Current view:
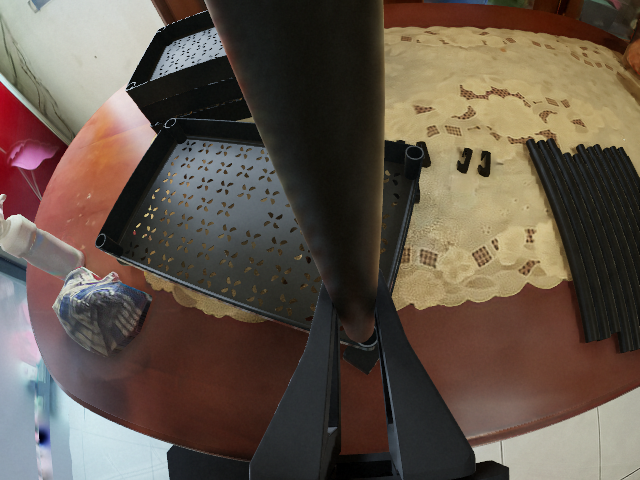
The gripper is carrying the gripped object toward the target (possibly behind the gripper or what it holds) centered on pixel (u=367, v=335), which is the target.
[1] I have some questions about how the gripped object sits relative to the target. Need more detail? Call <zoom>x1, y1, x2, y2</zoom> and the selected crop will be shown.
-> <zoom>320, 280, 420, 380</zoom>
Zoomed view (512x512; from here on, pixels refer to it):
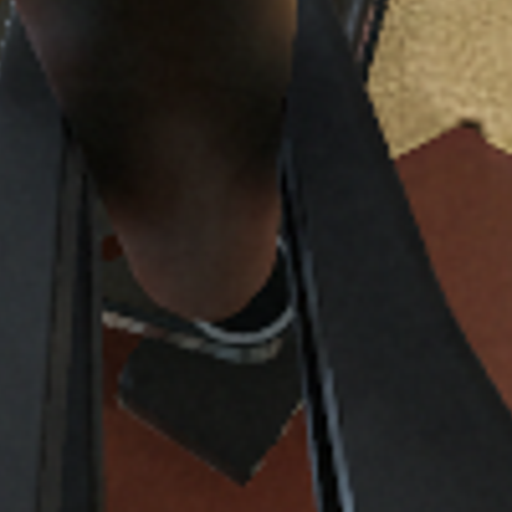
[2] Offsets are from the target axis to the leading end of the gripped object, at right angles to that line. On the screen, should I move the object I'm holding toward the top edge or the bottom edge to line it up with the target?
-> top
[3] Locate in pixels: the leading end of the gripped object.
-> (206, 268)
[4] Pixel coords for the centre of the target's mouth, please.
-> (242, 283)
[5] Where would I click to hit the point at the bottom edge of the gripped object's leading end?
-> (208, 322)
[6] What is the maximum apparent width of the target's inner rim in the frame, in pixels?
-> 100 px
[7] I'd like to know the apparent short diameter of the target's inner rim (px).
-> 96 px
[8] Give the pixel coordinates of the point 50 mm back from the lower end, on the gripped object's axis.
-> (192, 187)
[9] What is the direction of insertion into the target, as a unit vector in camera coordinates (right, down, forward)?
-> [0.15, 0.42, 0.89]
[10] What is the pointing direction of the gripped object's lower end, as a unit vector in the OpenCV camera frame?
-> [0.14, 0.42, 0.89]
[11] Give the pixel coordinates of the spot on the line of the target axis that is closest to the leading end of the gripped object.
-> (239, 250)
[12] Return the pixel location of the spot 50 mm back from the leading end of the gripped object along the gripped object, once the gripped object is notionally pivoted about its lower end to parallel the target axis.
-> (187, 190)
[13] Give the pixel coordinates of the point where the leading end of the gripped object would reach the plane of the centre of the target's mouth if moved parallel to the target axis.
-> (213, 299)
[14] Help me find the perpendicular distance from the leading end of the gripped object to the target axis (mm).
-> 5 mm
